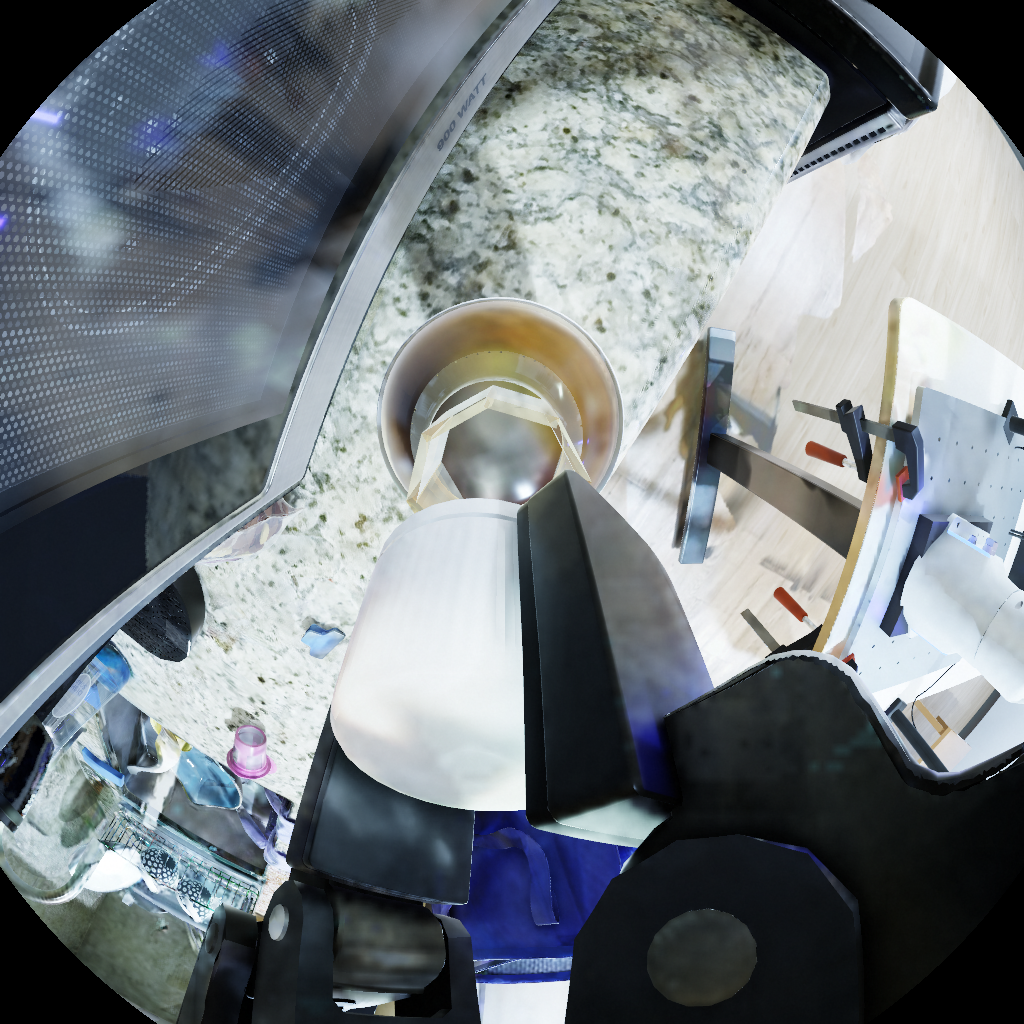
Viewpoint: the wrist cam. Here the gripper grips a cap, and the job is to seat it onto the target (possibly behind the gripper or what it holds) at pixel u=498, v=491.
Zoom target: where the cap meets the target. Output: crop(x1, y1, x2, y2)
crop(200, 290, 710, 800)
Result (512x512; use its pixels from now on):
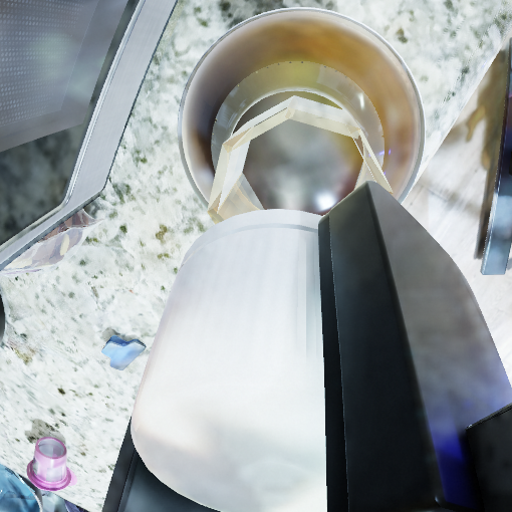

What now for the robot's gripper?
Tilt the cap's back end 9 degrees closer to the camera, pivoting on its leading end. Move the cap 13.7 mm closer to the camera. Then guide it straight on.
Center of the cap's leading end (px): (285, 307)
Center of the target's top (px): (299, 202)
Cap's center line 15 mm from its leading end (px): (275, 394)
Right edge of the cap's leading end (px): (394, 317)
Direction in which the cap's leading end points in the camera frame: [0.02, -0.49, 0.87]
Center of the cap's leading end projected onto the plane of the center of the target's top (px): (286, 291)
